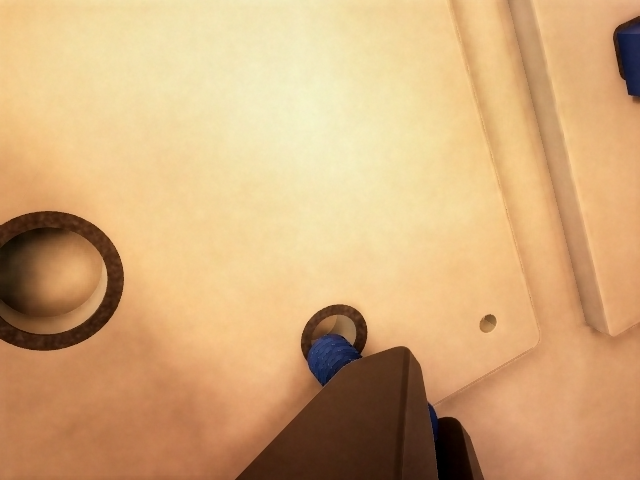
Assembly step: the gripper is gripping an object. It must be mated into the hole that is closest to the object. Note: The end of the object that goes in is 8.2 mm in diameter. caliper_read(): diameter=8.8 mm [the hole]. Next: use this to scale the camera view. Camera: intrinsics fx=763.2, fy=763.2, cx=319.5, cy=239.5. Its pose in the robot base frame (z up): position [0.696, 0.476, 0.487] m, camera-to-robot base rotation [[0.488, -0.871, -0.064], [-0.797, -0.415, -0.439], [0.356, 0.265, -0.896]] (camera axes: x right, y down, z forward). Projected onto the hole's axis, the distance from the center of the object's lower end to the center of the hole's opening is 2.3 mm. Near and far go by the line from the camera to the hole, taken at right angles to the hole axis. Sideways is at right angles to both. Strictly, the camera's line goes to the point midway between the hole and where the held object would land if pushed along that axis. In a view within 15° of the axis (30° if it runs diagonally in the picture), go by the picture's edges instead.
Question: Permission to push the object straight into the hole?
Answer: Not yet. Shift the object 3 mm right. Then push it straight in.
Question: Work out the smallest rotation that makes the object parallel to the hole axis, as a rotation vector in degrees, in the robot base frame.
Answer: [0, 1, 0]
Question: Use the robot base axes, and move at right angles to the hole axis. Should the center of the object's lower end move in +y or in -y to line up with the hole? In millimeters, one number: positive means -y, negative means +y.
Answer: 1
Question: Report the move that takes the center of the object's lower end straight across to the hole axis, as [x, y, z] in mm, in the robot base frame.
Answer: [2.7, -0.8, 0.0]
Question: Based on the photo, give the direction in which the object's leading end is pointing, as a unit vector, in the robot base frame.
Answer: [0.03, 0.00, -1.00]
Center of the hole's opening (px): [334, 338]
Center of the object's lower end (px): [328, 354]
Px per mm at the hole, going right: 5.7
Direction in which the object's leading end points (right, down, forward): [-0.35, -0.29, 0.89]
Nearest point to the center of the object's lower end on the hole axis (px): [339, 343]
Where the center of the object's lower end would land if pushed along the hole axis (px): [323, 349]
